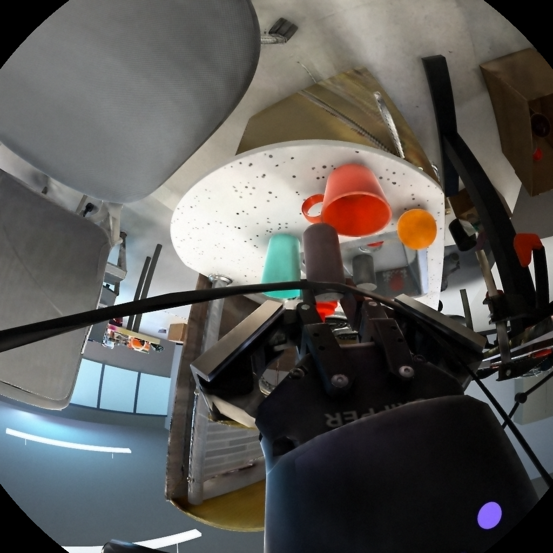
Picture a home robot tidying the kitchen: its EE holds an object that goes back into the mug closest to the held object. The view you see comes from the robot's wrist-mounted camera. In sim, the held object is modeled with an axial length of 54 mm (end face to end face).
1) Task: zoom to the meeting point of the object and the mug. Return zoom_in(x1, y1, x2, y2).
zoom_in(220, 170, 420, 370)
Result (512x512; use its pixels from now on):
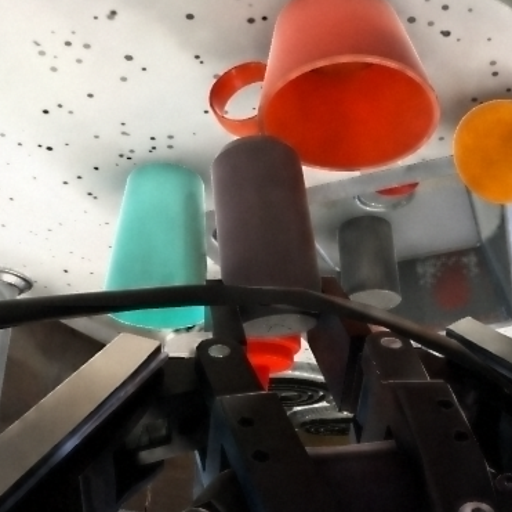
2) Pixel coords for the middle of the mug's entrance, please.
[349, 121]
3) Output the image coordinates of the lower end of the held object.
[254, 155]
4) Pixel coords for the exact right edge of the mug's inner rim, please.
[432, 119]
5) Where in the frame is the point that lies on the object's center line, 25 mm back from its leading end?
[264, 229]
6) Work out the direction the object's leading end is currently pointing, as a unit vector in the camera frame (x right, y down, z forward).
[-0.04, -0.92, 0.38]
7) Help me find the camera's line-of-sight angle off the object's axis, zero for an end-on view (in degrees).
58
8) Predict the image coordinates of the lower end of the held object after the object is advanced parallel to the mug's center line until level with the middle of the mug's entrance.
[253, 125]
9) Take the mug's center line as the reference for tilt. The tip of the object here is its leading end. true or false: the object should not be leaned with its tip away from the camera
false
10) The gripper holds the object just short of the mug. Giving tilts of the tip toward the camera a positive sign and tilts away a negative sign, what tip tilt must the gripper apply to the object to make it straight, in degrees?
-4°
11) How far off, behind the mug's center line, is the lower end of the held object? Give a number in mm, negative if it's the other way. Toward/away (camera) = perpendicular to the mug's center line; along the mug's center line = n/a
0
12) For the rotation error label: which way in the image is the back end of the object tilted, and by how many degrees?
Right, 7°
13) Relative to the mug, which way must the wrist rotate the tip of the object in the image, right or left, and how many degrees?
Right, 7 degrees
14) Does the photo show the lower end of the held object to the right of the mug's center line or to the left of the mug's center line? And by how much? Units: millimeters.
30 mm left
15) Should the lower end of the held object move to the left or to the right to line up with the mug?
right
